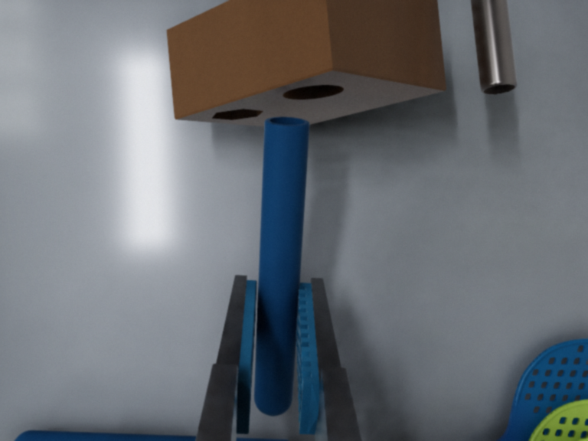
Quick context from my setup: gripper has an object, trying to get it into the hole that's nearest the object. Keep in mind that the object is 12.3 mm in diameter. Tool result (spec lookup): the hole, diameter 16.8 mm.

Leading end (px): (287, 121)
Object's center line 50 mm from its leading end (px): (278, 287)
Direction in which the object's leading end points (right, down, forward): [0.05, -0.94, -0.35]
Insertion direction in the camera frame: [-0.09, -1.00, 0.03]
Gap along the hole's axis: 8 mm
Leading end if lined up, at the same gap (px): (315, 119)
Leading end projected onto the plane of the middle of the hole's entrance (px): (284, 93)

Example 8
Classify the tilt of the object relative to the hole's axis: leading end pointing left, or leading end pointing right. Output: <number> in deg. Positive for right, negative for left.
8.6

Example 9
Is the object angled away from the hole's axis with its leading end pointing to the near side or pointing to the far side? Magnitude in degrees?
Near side, 21.7°

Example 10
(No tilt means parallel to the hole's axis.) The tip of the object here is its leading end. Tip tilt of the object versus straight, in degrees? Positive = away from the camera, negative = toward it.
-21.7°
